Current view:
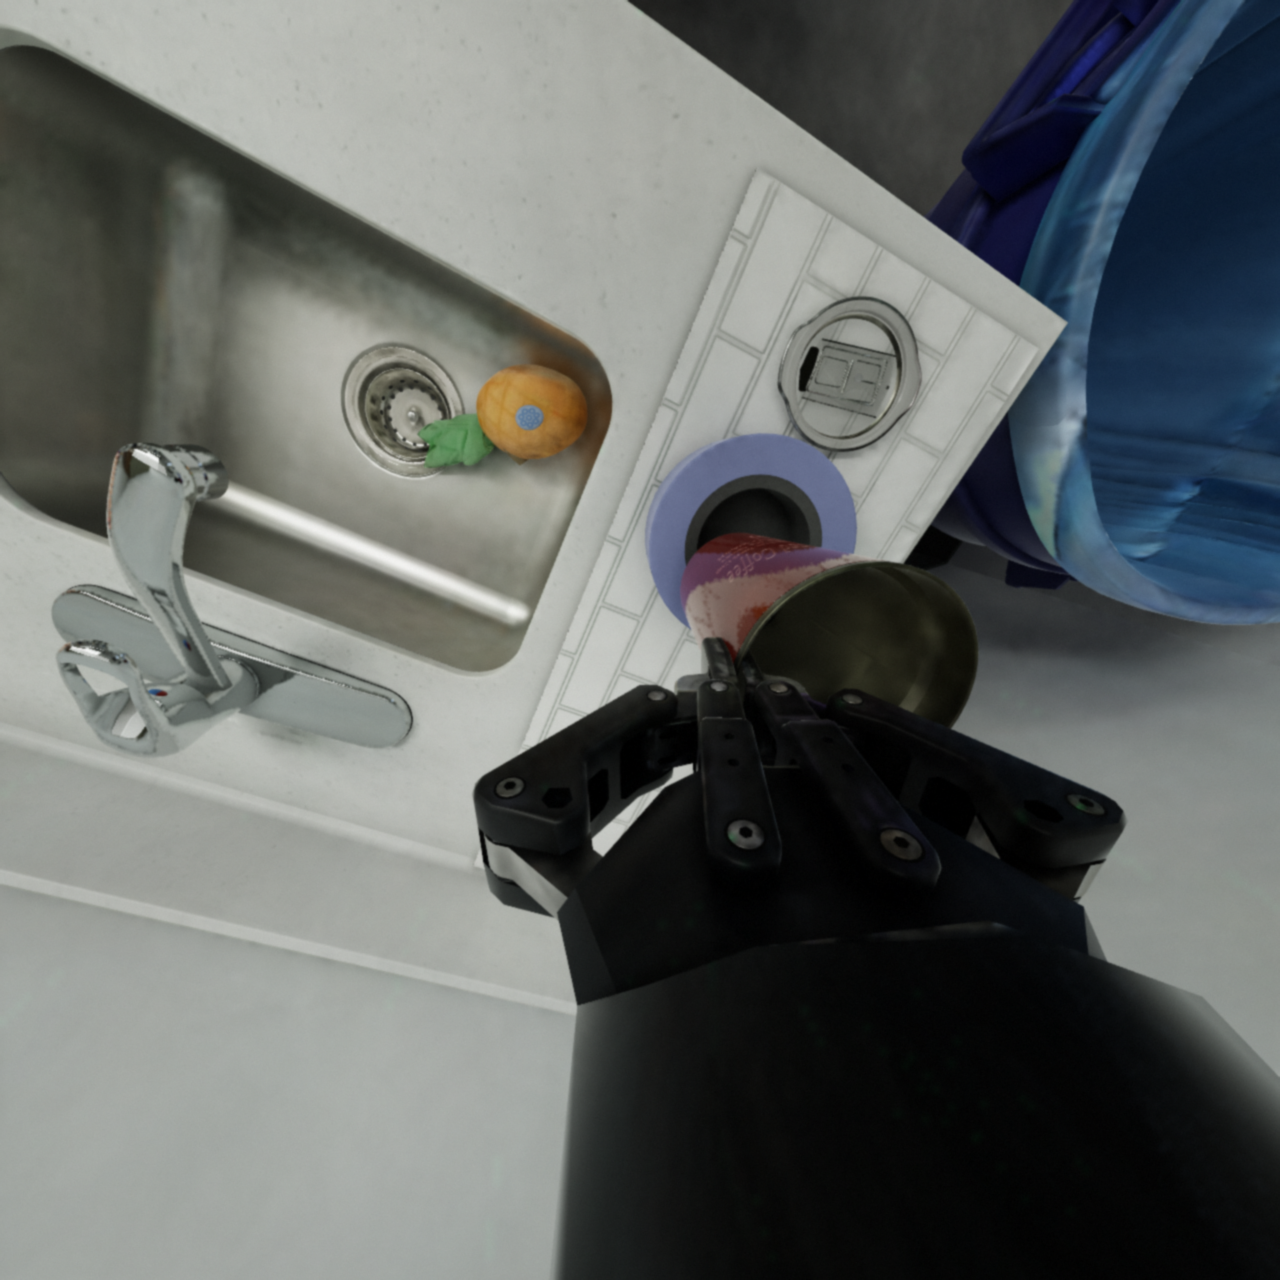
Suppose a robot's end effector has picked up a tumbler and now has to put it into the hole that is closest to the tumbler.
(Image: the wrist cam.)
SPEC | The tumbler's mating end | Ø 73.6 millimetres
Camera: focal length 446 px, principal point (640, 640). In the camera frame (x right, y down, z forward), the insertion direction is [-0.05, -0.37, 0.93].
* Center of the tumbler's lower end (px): (733, 588)
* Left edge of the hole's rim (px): (696, 548)
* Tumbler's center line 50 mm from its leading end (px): (761, 611)
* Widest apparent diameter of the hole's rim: 119 px
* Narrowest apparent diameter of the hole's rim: 107 px
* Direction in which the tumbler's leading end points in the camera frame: [-0.10, -0.35, 0.93]
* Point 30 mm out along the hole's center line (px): (767, 557)
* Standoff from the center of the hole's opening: 16.7 mm
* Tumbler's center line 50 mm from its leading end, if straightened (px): (756, 612)
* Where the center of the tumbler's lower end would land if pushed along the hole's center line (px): (727, 581)

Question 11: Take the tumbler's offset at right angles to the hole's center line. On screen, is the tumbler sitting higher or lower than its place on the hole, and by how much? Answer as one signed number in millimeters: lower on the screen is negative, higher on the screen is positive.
-22.0 mm

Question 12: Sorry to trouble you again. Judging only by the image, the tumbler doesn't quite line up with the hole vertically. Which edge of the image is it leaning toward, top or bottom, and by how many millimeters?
Bottom, 22.0 mm

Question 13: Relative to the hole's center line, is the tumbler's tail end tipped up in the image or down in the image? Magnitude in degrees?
Up, 1°
